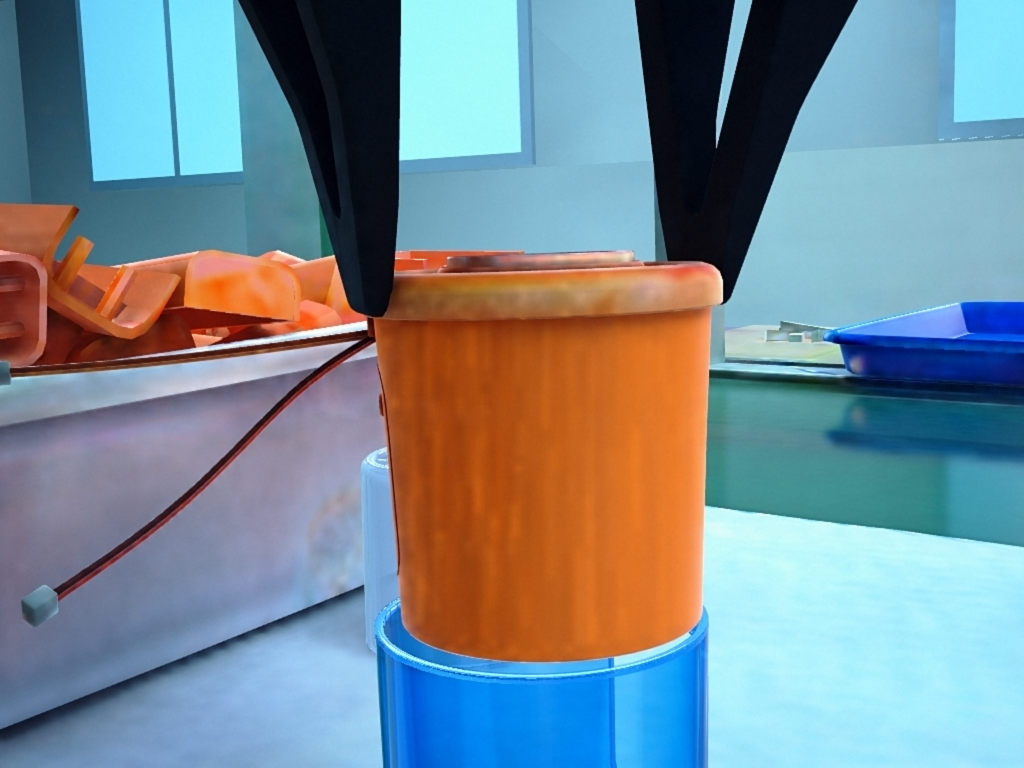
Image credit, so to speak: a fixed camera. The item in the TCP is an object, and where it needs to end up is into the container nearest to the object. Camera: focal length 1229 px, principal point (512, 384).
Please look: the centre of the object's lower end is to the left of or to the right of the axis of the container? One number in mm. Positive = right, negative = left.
1.8
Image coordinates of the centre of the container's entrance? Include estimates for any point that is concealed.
(540, 615)
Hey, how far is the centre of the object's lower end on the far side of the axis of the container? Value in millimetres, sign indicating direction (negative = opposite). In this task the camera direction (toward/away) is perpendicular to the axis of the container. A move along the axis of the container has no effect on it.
-3.9
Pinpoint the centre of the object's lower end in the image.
(551, 613)
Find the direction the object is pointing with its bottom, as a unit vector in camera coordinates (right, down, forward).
[0.03, 0.99, 0.11]
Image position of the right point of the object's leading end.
(701, 608)
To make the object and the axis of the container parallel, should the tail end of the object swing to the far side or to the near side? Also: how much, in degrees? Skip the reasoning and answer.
1° to the near side
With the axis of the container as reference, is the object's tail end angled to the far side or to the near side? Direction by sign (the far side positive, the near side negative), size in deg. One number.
1
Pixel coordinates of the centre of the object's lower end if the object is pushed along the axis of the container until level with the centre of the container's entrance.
(551, 622)
